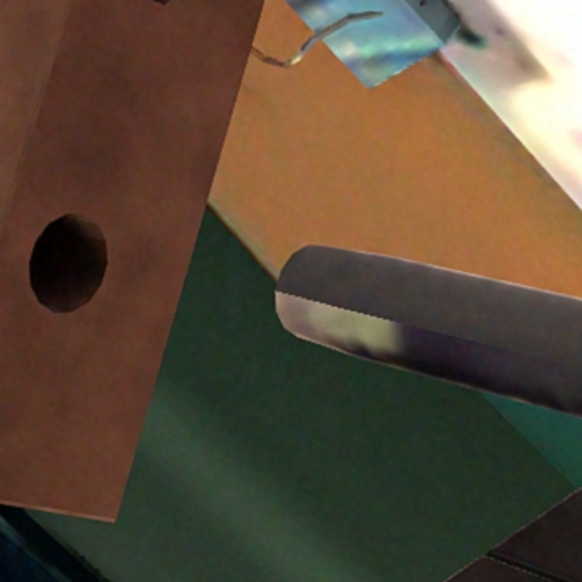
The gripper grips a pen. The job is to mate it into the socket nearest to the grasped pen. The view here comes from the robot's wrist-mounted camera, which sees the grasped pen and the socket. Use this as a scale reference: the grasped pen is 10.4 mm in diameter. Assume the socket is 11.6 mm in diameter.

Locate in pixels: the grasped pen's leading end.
[302, 288]

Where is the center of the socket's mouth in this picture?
[69, 263]

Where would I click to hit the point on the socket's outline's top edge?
[82, 213]

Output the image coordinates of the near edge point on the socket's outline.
[30, 253]

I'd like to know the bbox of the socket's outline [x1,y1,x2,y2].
[28, 214, 107, 312]

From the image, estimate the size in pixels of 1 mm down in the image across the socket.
8.9

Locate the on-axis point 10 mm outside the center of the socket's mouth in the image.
[126, 278]

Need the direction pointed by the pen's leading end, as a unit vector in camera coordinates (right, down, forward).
[-0.64, -0.08, 0.76]

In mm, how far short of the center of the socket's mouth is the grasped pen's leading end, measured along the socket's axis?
32.4 mm

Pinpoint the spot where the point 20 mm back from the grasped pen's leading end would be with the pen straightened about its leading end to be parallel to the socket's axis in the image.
[457, 327]

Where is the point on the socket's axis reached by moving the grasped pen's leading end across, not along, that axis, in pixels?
[273, 318]

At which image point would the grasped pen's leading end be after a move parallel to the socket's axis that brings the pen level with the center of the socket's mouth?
[97, 238]

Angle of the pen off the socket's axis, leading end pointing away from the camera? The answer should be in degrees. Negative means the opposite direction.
4

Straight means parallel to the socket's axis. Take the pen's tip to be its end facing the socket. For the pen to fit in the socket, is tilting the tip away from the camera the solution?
No

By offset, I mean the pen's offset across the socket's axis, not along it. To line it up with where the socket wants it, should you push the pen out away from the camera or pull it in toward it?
Pull in

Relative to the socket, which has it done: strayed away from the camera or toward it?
away

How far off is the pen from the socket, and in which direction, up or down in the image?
3.6 mm up
